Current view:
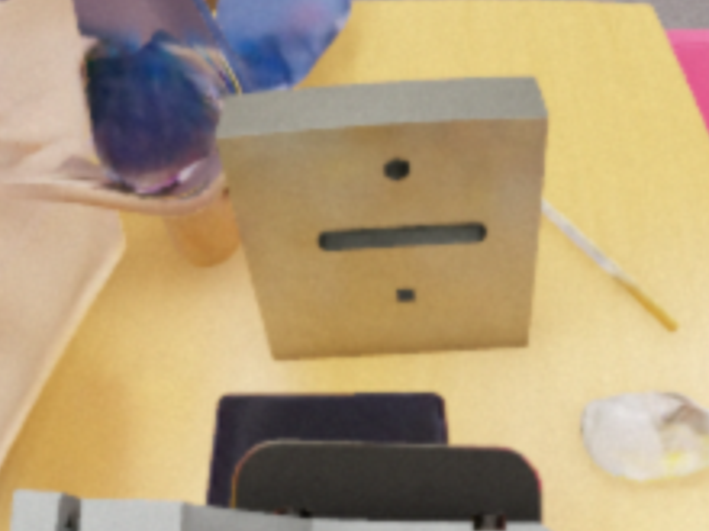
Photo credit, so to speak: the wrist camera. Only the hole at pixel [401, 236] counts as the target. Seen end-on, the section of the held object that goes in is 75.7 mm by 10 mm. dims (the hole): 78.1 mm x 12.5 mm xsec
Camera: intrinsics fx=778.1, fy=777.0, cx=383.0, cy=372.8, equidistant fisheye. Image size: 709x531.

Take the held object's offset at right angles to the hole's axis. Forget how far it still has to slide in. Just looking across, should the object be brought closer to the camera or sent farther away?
farther away
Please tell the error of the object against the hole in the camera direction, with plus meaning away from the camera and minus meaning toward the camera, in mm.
-29.3 mm
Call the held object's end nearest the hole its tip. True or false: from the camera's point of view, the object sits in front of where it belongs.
True
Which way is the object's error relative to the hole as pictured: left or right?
Left
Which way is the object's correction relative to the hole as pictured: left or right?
Right
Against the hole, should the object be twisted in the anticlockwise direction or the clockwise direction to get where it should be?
anticlockwise
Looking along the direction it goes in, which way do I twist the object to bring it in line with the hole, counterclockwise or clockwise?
Twist it 5° counterclockwise.
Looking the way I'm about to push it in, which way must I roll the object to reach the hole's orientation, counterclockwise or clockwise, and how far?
Counterclockwise, 5°.
